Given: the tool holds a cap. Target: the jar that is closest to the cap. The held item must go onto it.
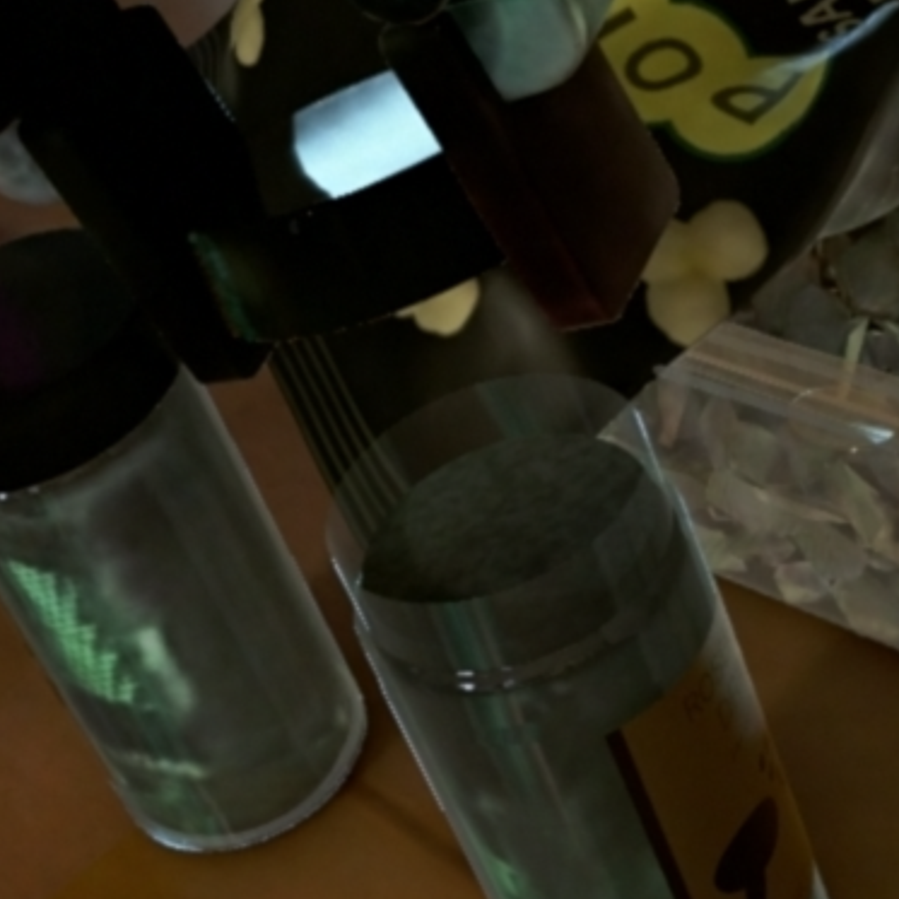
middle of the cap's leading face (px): (411, 240)
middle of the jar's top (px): (506, 536)
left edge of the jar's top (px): (362, 597)
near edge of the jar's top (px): (545, 630)
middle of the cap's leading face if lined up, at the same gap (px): (387, 260)
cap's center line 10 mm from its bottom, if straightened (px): (379, 163)
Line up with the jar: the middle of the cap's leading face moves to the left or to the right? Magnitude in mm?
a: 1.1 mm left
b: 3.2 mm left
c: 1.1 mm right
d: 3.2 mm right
b
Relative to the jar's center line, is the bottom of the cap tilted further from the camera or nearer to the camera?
nearer
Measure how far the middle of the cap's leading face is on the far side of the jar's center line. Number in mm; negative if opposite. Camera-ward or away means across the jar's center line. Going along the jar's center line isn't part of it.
1.9
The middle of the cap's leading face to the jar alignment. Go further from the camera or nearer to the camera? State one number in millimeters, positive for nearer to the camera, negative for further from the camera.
1.9
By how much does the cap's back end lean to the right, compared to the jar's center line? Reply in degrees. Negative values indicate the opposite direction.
-1
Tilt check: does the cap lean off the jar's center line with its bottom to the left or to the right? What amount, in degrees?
1° right
